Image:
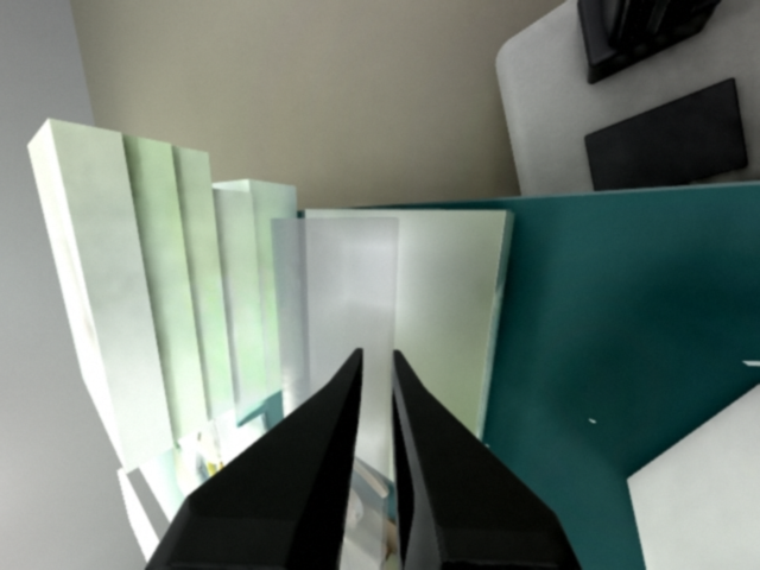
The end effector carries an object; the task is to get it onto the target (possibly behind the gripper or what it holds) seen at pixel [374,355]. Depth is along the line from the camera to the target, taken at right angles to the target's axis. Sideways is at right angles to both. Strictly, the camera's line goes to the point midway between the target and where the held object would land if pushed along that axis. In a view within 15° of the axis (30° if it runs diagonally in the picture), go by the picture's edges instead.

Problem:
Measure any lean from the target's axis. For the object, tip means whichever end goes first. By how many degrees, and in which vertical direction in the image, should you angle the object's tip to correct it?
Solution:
13.0° up
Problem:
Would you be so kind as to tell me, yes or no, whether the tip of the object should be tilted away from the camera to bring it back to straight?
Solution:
Yes
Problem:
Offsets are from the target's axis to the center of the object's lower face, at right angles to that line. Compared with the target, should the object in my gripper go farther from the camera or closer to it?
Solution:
It should go closer to the camera.
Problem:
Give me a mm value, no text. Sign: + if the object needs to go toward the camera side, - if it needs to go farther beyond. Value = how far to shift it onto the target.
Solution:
14
